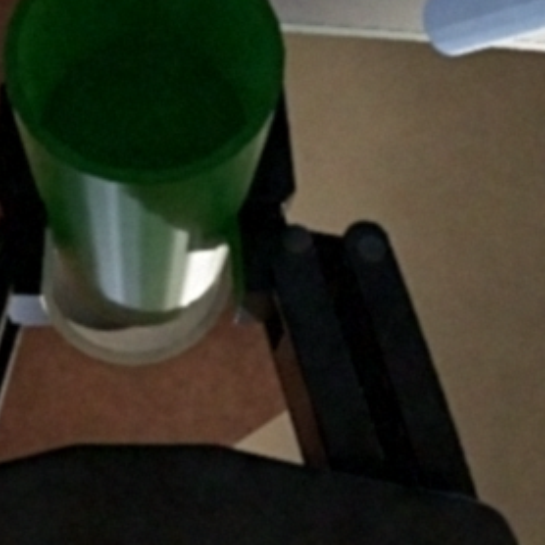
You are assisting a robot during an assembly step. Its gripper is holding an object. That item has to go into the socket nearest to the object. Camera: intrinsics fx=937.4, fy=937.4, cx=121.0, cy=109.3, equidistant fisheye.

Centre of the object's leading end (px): (141, 246)
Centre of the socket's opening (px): (135, 263)
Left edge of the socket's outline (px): (45, 263)
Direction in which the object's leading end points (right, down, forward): [0.02, 0.40, 0.92]
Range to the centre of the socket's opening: 18.2 cm
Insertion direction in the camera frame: [-0.15, 0.12, 0.98]
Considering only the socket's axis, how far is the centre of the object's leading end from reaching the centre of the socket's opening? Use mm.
Can't tell exactly when looking along the axis: roughly 0 to 18 mm. A side view would settle it.
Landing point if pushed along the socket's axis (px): (134, 245)
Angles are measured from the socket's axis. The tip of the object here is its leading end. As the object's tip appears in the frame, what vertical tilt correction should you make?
Tip tilted up
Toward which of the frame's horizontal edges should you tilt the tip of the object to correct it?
Toward the top edge
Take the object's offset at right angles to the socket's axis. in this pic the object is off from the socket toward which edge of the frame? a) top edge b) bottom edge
a
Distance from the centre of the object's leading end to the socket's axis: 3.5 mm
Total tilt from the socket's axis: 19°
